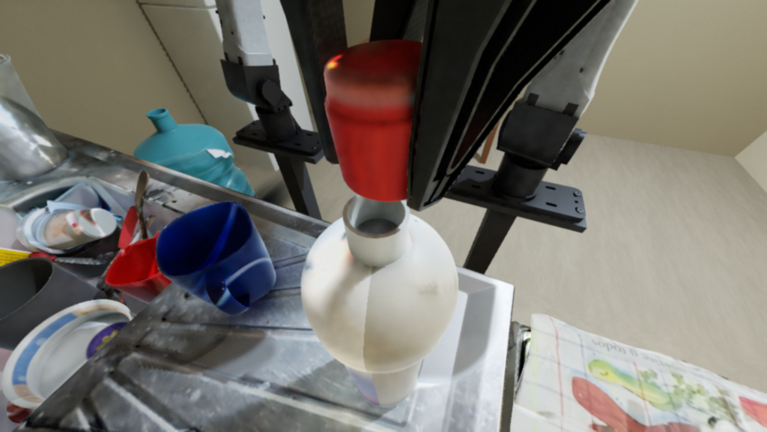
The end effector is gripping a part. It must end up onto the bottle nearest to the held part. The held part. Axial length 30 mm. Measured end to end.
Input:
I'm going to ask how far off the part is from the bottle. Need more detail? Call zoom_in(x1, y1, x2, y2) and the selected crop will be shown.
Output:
zoom_in(200, 30, 500, 330)
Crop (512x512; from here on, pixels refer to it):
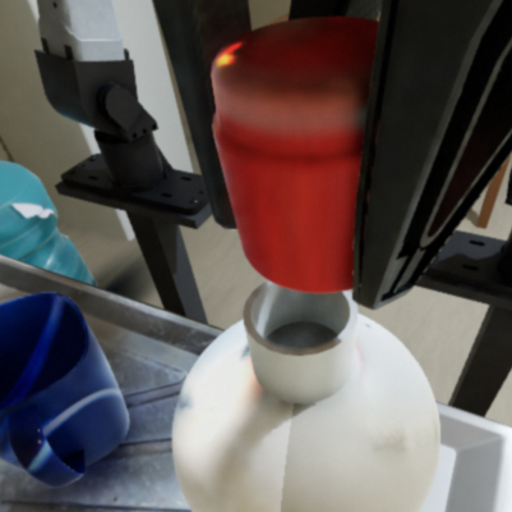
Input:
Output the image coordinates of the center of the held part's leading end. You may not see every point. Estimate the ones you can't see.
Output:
(324, 238)
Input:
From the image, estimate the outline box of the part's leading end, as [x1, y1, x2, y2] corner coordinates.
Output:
[244, 191, 406, 298]
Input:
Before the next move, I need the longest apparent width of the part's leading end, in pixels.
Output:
162 px
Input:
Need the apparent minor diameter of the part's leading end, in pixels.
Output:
108 px
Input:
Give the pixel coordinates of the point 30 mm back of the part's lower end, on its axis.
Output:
(313, 40)
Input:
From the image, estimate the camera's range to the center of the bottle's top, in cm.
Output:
8.2 cm
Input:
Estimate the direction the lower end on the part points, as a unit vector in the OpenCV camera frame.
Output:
[0.07, 0.63, 0.77]
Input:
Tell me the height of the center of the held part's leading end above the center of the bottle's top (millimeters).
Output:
15.0 mm
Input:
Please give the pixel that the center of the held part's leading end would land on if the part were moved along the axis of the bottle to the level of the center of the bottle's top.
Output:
(324, 299)
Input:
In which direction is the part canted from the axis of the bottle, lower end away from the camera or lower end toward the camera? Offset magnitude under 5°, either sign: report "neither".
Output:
neither
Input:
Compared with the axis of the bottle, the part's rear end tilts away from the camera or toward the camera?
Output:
Toward
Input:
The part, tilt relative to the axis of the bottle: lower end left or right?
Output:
Right
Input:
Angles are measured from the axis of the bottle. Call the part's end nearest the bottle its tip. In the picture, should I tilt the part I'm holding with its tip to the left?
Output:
Yes
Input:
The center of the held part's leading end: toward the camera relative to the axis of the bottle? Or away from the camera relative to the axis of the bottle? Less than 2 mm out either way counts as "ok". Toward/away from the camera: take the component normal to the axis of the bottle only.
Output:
Away
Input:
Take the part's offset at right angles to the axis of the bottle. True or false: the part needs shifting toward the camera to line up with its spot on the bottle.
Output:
True
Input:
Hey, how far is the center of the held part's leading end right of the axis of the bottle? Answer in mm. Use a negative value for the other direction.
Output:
4.7
